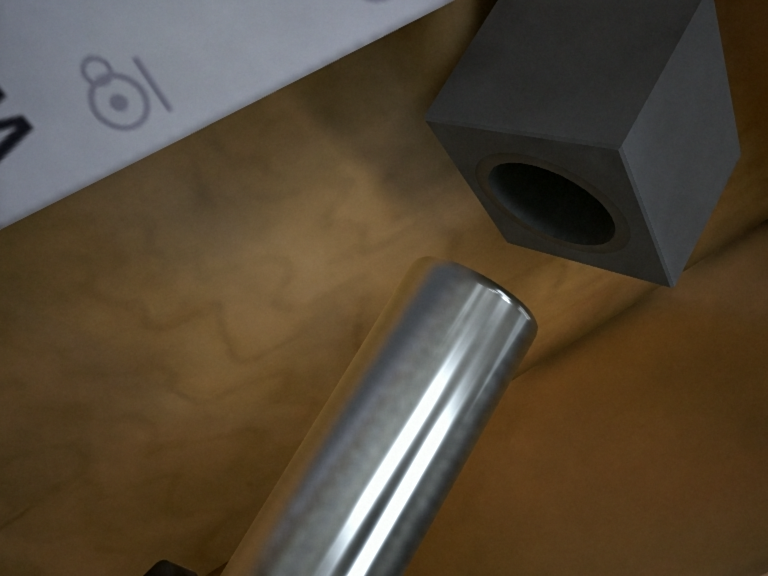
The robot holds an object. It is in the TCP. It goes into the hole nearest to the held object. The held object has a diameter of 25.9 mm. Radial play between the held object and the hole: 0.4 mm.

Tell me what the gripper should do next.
Shift the object 3.7 mm right and 3.8 mm farther from the camera. Then push it straight in.

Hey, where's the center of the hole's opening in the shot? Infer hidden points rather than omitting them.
(549, 206)

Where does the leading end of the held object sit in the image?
(477, 291)

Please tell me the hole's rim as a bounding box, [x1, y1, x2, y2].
[488, 163, 615, 245]

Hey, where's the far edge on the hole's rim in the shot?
(535, 228)

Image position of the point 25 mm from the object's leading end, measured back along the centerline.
(408, 410)

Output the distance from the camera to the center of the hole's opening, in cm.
14.1 cm

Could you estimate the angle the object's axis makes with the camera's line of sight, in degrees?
75

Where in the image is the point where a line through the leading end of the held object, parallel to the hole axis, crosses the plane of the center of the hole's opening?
(536, 189)
